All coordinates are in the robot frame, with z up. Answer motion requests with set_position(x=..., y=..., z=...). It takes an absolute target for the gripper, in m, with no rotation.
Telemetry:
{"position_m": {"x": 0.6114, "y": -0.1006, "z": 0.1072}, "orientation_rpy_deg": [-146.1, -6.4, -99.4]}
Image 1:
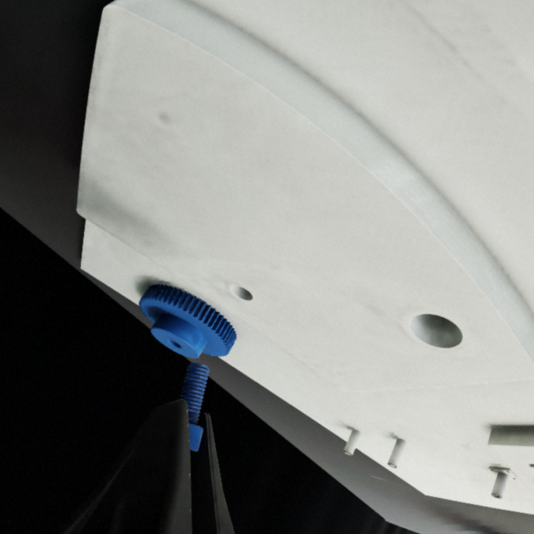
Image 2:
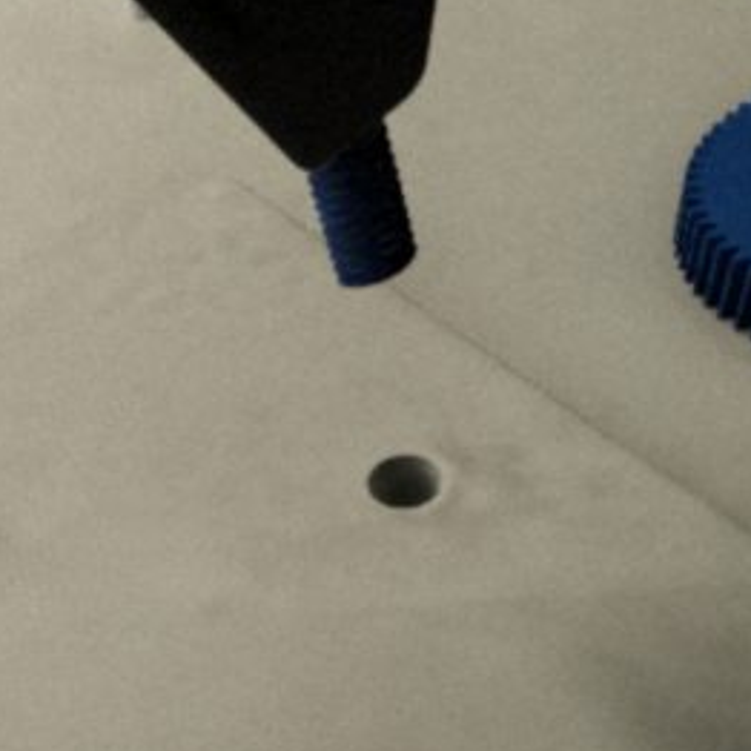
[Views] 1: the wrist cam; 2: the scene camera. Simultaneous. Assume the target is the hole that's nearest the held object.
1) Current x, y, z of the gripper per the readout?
{"x": 0.6114, "y": -0.1006, "z": 0.1072}
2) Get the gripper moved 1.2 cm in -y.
set_position(x=0.6114, y=-0.1126, z=0.1072)
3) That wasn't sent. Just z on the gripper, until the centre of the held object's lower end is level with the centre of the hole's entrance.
set_position(x=0.6114, y=-0.1006, z=0.0726)
